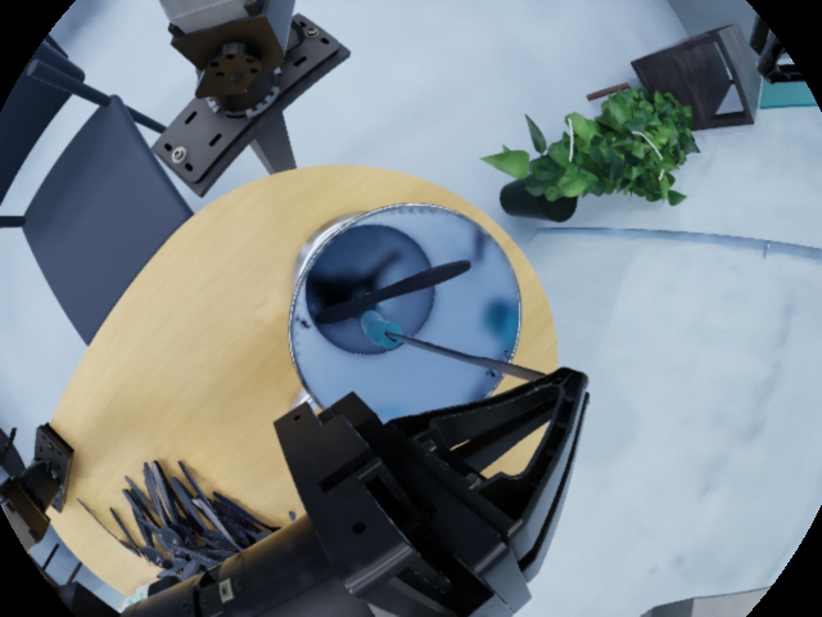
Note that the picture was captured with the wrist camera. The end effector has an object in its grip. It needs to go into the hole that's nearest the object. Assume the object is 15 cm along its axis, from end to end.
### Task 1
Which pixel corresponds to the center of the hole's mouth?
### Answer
(391,336)
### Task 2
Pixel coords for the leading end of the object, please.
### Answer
(389,334)
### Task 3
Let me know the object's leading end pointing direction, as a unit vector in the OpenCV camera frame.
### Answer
[-0.56, -0.09, 0.82]
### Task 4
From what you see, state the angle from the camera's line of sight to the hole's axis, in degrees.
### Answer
31.6
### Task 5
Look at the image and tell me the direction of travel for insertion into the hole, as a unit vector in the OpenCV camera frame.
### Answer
[-0.55, -0.10, 0.83]
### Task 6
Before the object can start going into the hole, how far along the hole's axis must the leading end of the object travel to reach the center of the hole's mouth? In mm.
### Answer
0.7 mm
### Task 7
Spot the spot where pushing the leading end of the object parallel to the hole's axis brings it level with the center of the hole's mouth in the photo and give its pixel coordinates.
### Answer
(388,334)
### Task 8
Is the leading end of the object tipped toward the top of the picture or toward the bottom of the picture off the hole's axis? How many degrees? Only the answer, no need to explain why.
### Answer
1.1° down
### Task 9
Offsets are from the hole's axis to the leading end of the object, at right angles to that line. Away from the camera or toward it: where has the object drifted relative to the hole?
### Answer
Toward it
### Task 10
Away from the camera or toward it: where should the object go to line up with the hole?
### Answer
Away from it
